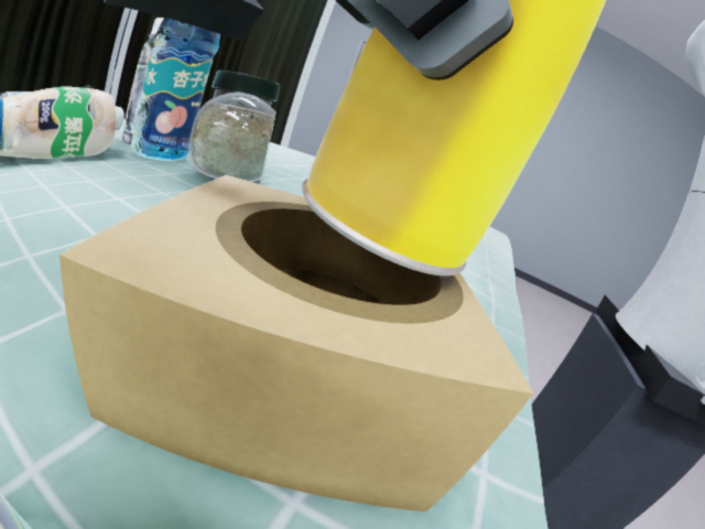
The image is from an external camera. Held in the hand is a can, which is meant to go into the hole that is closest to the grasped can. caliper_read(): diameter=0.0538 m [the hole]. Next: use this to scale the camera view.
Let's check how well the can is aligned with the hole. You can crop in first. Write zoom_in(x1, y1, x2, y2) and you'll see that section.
zoom_in(170, 0, 590, 420)
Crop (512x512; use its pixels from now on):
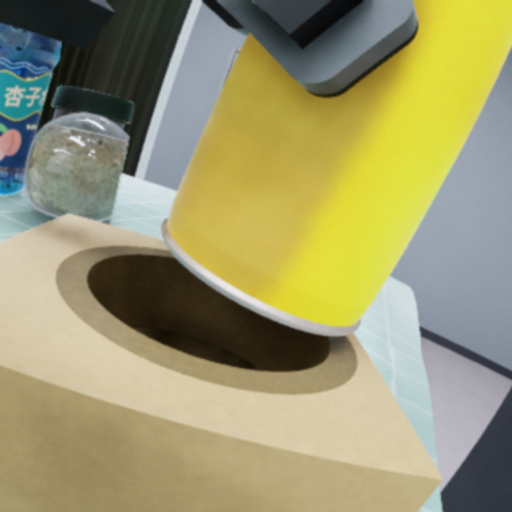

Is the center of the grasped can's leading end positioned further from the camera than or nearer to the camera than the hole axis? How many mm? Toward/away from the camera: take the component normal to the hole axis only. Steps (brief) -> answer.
Lower end at (263, 270), hole at (212, 300)
Gap along the axis ≈ 7.8 mm
Pushed straight in, it lands at (252, 300)
Its miss has a component of 13.0 px further from the camera
Scale that way ≈ 1.42 px/mm
Offset = 13.0 / 1.42 = 9.2 mm
So: 9.2 mm further

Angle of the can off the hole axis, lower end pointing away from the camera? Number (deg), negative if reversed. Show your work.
If it were straight, the can would be seen about 77° from end-on
It's seen about 73° from end-on
Its upper end leans 77 - 73 = 4° nearer to the camera, so its lower end points further from the camera
So: 4

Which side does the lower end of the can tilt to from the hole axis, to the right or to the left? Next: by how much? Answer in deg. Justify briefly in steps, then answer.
Lower end at (263, 270)
30 mm back along its center line: (324, 151)
If it were straight, that would be at (307, 145)
The difference has a component of 17.2 px to the right
At about 4.67 px/mm, that's 17.2 / 4.67 = 3.7 mm
Its upper end leans asin(3.7 / 30) = 7° that way, so its lower end points to the left
So: 7° left

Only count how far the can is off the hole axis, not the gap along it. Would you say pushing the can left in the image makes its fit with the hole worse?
No

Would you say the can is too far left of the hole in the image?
No

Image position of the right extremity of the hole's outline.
(329, 342)

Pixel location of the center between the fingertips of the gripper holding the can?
(385, 98)

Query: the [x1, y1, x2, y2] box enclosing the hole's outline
[87, 254, 330, 372]

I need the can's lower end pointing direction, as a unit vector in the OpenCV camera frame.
[-0.41, 0.80, 0.44]

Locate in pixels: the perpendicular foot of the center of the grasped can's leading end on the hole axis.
(224, 267)

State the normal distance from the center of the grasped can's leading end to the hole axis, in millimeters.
12.3

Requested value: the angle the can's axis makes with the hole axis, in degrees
8
